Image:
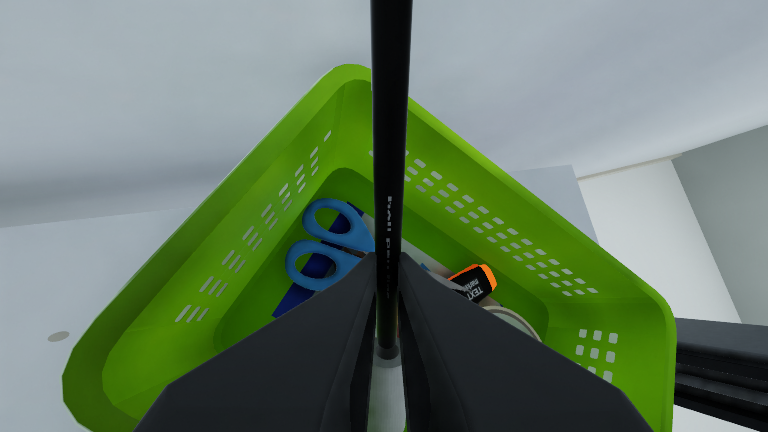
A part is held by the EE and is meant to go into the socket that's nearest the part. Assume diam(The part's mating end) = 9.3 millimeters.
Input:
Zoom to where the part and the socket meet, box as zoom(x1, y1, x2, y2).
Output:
zoom(310, 250, 440, 380)
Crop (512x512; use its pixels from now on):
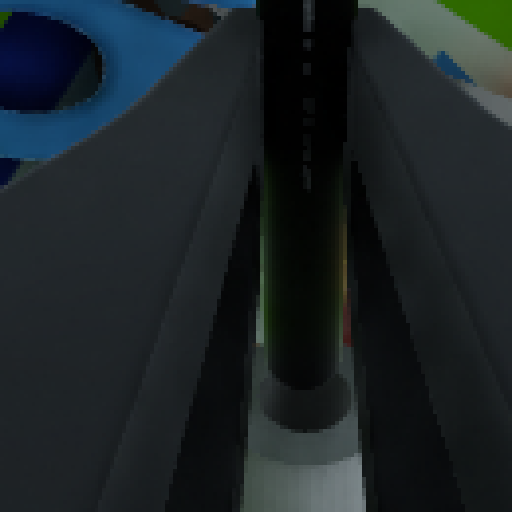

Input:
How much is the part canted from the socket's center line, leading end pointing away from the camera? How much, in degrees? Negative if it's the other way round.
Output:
+17

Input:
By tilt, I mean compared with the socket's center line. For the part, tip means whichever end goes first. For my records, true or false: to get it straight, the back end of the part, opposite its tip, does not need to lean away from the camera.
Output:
False

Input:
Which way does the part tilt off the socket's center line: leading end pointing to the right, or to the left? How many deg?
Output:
Right, 1°

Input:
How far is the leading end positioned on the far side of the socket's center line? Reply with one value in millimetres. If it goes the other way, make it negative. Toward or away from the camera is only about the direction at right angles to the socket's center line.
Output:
+2

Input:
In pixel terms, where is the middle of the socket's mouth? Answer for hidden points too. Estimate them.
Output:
[304, 395]

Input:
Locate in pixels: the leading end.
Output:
[302, 355]

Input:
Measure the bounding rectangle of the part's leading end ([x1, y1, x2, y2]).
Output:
[263, 320, 341, 393]

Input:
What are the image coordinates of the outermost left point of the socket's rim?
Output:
[257, 393]

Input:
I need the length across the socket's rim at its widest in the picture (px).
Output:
94 px

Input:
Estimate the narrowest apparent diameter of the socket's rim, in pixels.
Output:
71 px

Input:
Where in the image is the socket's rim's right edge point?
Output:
[352, 398]

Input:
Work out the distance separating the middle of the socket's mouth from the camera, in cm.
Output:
14.0 cm

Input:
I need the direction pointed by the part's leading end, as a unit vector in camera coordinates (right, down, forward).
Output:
[0.00, 0.84, 0.54]

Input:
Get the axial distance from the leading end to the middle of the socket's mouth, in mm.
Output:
4 mm

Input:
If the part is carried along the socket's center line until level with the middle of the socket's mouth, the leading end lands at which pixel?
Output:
[301, 383]
